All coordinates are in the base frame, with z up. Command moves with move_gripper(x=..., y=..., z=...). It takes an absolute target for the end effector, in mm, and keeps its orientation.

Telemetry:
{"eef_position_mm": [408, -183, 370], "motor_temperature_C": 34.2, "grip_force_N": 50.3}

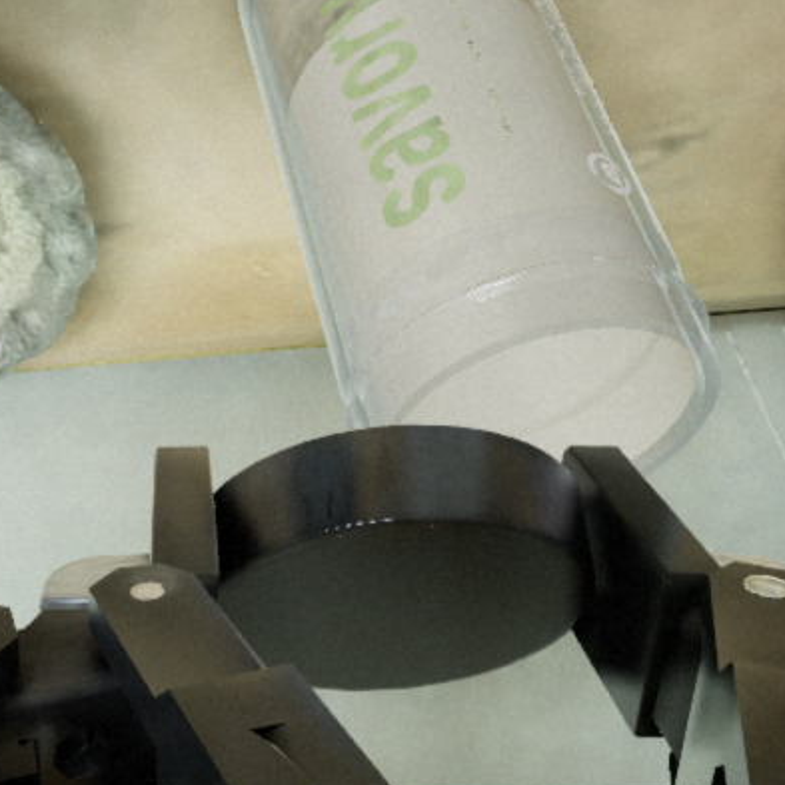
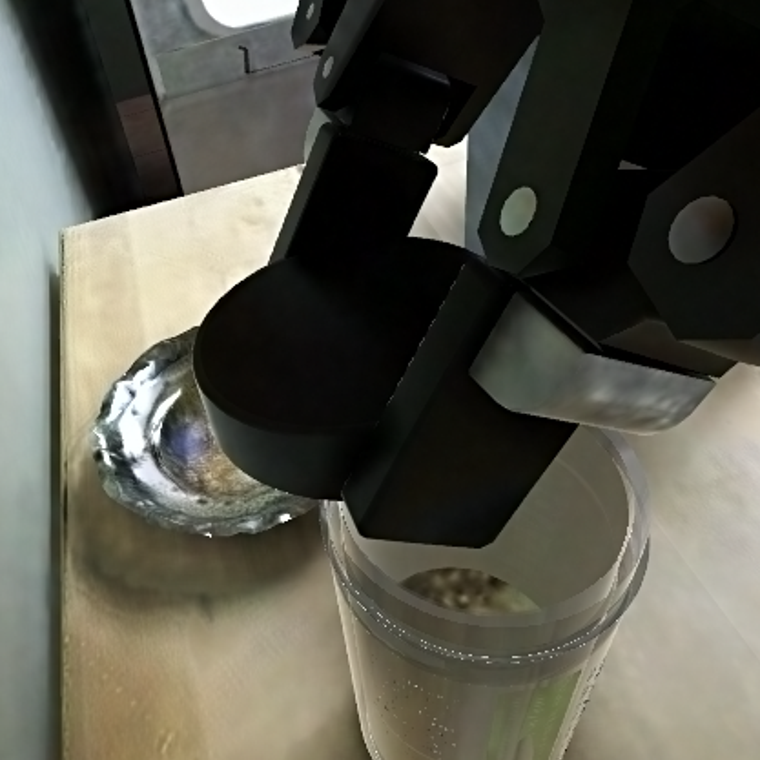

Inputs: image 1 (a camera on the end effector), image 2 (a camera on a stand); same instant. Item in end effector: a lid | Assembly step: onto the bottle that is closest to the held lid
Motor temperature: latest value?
34.2 C

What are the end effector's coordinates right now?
[408, -183, 370]

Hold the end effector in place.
move_gripper(x=408, y=-183, z=370)

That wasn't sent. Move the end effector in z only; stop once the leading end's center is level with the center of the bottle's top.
move_gripper(x=408, y=-183, z=365)
